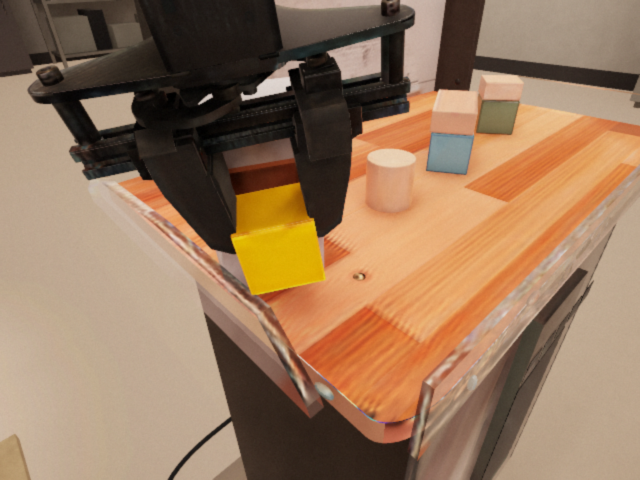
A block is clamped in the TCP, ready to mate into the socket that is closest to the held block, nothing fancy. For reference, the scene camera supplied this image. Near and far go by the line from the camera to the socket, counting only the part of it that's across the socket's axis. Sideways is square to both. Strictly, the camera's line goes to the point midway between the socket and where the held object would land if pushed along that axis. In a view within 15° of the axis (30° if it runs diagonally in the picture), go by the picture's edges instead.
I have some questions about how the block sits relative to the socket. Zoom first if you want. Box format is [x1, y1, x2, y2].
[170, 100, 370, 300]
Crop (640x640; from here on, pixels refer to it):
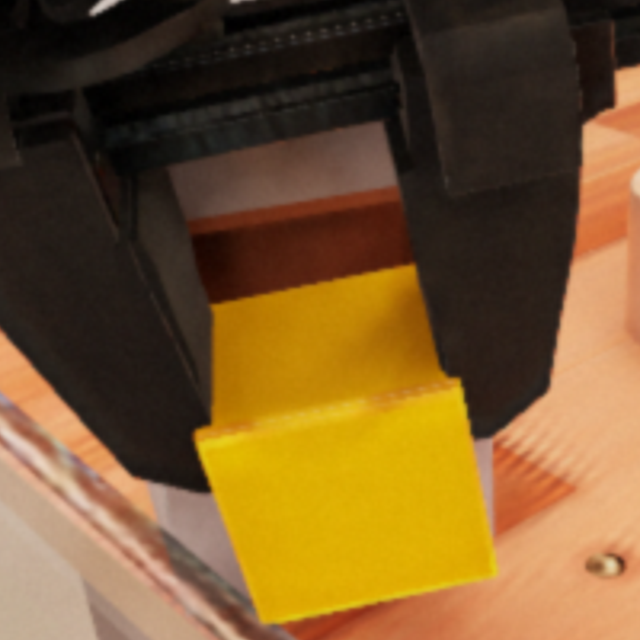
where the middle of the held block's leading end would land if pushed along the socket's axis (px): [330, 359]
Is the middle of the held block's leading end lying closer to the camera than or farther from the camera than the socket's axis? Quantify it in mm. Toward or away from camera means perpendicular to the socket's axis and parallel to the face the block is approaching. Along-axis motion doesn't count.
farther, 3.8 mm
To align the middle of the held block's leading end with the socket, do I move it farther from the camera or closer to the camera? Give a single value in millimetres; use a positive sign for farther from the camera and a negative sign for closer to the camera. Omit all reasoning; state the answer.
-3.8
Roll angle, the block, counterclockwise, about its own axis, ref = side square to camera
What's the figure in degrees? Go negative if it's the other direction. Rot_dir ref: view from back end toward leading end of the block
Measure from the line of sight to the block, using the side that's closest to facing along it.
6
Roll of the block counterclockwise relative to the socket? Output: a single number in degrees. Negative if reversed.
8
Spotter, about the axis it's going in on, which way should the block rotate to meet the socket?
Clockwise
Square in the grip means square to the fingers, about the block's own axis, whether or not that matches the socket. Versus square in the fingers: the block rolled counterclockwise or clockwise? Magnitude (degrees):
0°
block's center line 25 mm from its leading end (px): [355, 496]
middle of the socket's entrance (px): [326, 332]
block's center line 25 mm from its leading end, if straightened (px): [402, 476]
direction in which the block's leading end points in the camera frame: [-0.15, -0.60, 0.78]
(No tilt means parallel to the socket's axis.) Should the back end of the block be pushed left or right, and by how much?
Right, 13°
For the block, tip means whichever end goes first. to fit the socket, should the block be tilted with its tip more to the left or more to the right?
left
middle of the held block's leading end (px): [340, 375]
